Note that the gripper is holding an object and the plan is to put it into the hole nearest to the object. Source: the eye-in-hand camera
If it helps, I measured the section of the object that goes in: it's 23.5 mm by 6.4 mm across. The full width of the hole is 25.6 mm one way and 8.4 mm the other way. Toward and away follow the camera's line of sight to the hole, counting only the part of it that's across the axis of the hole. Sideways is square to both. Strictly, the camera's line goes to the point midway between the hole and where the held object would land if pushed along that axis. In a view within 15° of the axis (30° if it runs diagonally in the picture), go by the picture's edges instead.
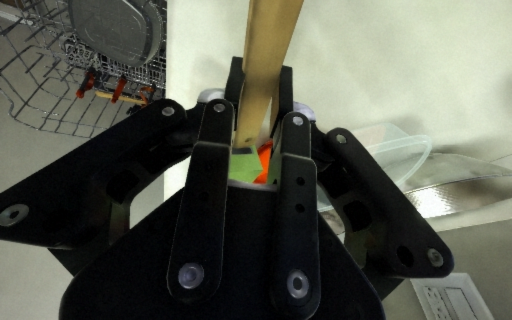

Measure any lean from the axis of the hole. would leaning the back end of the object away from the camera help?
yes
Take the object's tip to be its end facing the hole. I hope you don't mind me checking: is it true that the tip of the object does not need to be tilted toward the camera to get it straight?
No
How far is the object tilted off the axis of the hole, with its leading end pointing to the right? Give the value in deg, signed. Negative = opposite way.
7.0
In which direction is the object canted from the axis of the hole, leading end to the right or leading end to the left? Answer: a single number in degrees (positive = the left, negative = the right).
-7.0
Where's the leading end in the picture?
(243, 144)
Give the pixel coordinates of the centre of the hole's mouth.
(240, 150)
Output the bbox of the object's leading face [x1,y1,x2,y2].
[233, 141, 253, 148]
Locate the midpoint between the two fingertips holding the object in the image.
(259, 77)
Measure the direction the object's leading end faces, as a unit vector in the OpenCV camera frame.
[-0.16, 0.32, 0.93]
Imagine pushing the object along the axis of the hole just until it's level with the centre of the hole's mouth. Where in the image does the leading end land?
(240, 150)
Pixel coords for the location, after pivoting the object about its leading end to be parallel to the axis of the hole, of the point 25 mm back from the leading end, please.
(252, 129)
